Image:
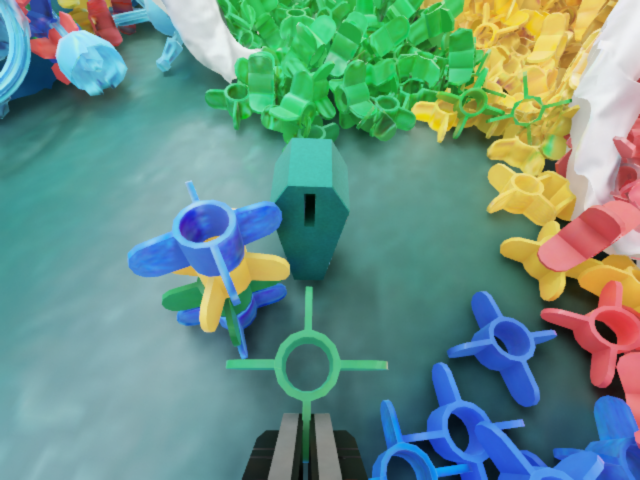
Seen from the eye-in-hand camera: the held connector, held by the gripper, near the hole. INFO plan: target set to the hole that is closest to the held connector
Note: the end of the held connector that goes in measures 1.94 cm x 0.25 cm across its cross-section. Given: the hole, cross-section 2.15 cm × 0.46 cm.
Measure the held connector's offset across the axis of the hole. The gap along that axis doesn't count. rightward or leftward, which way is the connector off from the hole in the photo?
rightward
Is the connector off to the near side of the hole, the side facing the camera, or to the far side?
far
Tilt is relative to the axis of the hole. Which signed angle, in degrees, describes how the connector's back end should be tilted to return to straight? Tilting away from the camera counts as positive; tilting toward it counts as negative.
-10°
